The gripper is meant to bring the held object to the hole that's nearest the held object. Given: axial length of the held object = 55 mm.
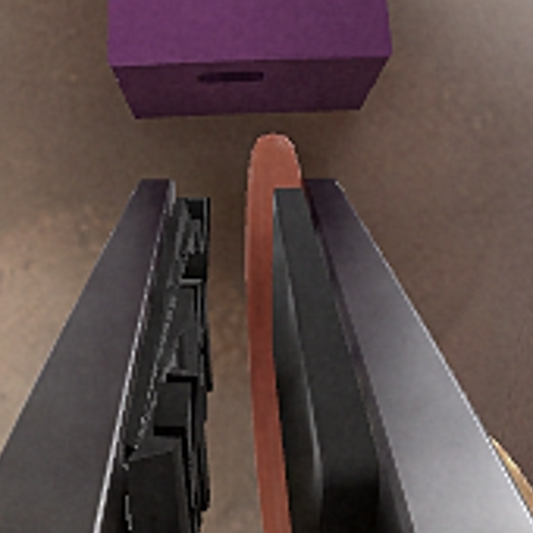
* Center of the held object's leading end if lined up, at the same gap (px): (234, 138)
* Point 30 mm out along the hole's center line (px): (241, 323)
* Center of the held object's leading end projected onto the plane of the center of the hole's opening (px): (268, 72)
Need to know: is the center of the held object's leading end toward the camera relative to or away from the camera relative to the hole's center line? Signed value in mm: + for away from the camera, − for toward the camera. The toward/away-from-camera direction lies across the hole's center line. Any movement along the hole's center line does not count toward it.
-1
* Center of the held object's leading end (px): (272, 134)
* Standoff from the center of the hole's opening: 8 mm
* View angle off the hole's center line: 71°
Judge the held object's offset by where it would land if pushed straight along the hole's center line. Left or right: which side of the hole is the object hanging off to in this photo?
right
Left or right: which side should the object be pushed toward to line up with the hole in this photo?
left
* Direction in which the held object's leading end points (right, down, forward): [-0.05, -0.99, 0.09]
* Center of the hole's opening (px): (231, 77)
